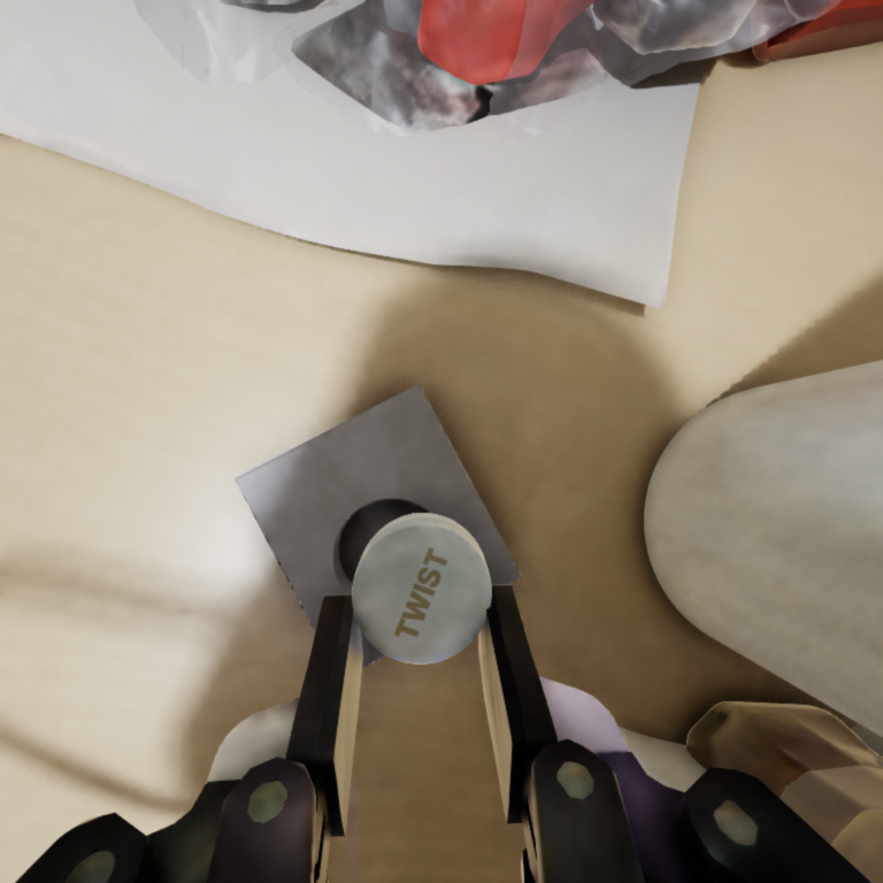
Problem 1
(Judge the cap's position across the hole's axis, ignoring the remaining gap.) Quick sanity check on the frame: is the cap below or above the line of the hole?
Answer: Below
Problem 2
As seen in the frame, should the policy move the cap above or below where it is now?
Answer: Above
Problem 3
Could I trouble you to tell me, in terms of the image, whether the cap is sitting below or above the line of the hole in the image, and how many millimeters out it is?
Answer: Below, 2.0 mm
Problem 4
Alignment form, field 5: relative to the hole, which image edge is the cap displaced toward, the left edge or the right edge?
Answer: Right edge
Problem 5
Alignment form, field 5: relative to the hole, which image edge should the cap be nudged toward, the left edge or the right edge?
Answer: Left edge
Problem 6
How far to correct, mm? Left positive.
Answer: 8.5 mm
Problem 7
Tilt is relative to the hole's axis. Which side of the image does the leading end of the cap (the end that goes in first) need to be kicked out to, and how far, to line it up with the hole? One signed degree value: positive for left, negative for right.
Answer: 3°
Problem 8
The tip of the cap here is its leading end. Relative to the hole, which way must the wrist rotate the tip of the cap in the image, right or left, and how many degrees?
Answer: Left, 3 degrees
